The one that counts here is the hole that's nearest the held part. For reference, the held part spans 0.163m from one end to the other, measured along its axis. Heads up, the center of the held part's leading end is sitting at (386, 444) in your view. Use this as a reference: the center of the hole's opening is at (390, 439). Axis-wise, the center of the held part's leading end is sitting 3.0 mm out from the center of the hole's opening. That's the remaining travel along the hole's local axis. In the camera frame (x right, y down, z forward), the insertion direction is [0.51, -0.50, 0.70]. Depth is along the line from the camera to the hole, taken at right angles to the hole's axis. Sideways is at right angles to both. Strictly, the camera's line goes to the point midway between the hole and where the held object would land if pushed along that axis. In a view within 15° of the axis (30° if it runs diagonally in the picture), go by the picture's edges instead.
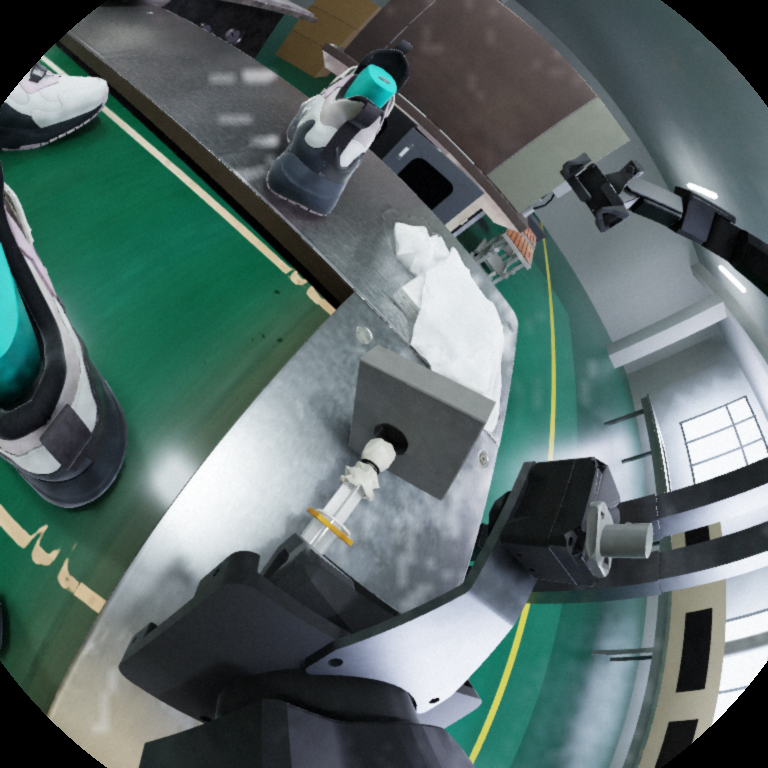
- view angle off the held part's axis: 61°
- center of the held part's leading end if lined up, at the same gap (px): (388, 442)
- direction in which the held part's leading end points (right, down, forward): [0.51, -0.61, 0.60]
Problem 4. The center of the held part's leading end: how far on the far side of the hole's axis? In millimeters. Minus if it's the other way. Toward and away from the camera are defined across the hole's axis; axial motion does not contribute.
2.8
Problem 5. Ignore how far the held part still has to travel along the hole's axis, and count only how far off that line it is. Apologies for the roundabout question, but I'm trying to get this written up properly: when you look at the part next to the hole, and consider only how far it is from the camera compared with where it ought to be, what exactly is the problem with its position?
It's too far from the camera
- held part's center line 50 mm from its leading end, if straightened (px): (339, 501)
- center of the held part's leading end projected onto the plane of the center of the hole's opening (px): (389, 441)
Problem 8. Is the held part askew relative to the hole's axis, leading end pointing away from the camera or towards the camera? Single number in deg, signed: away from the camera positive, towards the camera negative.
-8
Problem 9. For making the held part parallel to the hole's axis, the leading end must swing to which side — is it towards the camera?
no
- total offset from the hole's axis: 2.8 mm
